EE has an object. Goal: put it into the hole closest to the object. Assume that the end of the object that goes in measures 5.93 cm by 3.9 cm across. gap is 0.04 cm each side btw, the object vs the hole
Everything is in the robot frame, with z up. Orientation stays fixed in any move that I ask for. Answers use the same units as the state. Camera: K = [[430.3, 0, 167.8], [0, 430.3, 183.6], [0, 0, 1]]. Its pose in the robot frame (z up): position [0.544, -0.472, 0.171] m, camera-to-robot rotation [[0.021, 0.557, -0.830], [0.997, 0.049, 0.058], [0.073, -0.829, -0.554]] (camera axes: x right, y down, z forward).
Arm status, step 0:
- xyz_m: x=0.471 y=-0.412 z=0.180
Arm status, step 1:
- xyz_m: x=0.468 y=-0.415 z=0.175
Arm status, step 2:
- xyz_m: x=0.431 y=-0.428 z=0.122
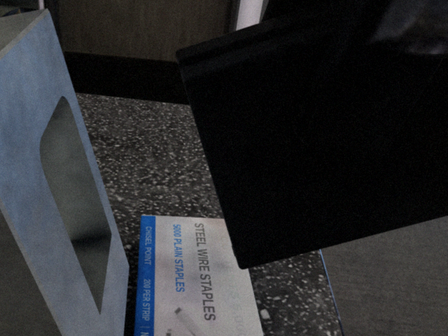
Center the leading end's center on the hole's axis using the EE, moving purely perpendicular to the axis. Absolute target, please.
x=0.433 y=-0.426 z=0.115
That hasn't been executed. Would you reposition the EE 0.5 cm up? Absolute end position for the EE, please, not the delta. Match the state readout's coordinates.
x=0.431 y=-0.428 z=0.127
